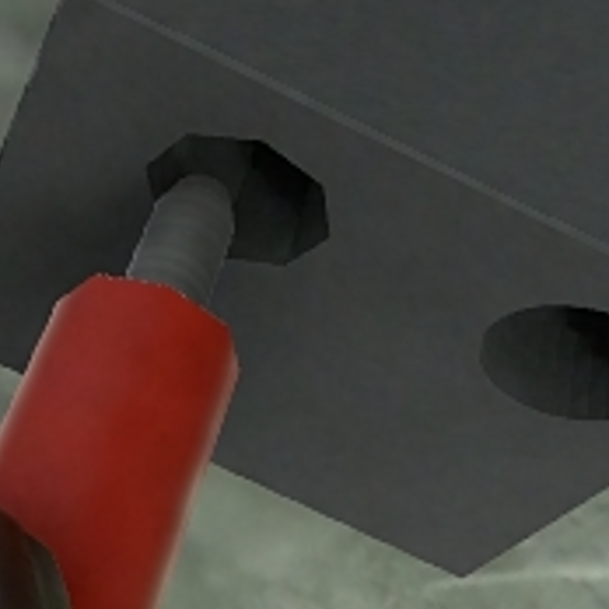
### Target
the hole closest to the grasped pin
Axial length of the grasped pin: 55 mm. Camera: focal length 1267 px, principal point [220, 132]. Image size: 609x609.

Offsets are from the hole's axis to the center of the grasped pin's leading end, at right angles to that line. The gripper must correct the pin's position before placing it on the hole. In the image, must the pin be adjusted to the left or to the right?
To the right
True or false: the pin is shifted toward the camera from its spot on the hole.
True
